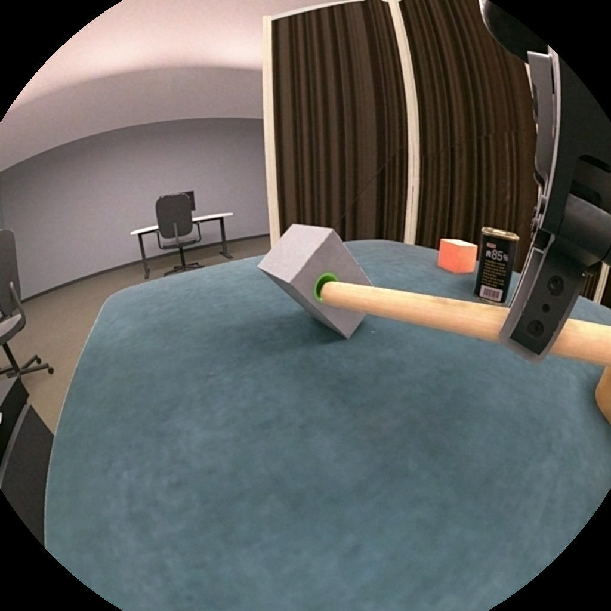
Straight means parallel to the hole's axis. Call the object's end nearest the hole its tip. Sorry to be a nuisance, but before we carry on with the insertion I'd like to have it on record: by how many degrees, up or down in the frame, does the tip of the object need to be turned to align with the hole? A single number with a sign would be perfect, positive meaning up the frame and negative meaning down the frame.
+11.3°
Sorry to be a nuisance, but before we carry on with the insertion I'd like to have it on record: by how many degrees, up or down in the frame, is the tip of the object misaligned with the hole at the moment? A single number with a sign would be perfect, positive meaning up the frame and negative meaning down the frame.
-11.3°
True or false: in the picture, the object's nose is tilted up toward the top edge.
False
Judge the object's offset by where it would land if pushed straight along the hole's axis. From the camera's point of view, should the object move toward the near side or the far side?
Toward the far side.
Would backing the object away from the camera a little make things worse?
No
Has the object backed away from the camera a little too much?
No
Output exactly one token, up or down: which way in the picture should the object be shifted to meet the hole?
up
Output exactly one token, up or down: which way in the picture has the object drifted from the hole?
down
